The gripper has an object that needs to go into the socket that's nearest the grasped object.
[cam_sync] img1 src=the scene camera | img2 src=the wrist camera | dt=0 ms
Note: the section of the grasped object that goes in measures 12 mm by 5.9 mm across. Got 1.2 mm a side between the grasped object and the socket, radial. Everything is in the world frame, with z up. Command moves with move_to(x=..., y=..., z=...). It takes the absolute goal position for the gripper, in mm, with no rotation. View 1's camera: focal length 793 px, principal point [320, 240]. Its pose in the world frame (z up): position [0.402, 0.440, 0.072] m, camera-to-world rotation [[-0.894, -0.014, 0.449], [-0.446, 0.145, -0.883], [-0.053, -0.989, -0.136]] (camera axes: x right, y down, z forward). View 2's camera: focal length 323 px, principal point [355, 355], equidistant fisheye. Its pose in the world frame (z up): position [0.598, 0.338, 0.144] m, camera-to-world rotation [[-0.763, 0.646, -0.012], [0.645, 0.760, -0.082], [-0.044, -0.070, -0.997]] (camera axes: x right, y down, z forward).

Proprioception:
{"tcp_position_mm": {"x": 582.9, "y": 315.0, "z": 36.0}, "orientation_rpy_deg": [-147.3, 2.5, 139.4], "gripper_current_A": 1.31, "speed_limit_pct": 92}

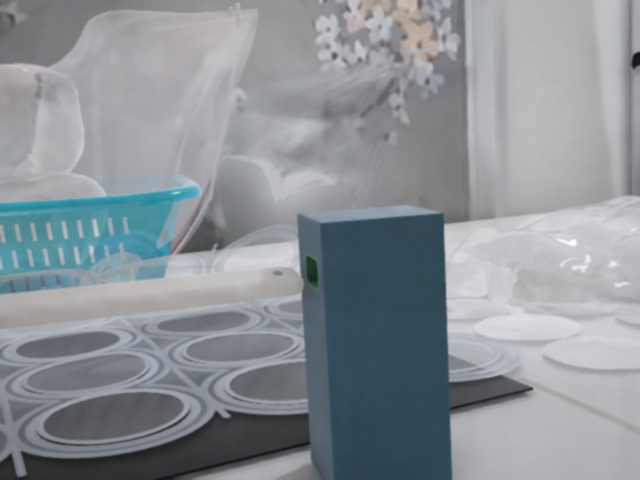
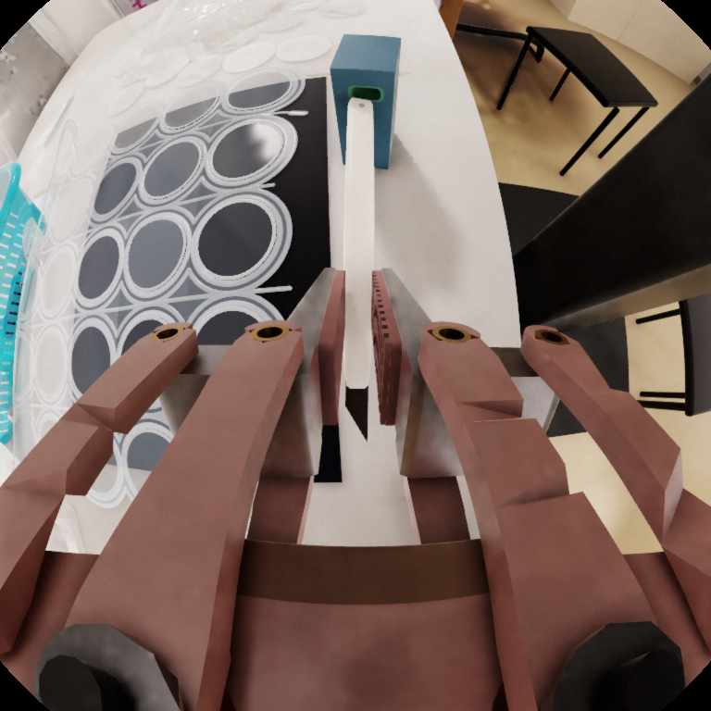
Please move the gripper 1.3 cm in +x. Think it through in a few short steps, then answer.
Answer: Now at {"x": 582.9, "y": 315.0, "z": 36.0}
Move by {"x": 13.0, "y": 0.0, "z": 0.0}
x: 582.9 + 13.0 = 595.9
y: 315.0 + 0.0 = 315.0
z: 36.0 + 0.0 = 36.0
Answer: move_to(x=595.9, y=315.0, z=36.0)
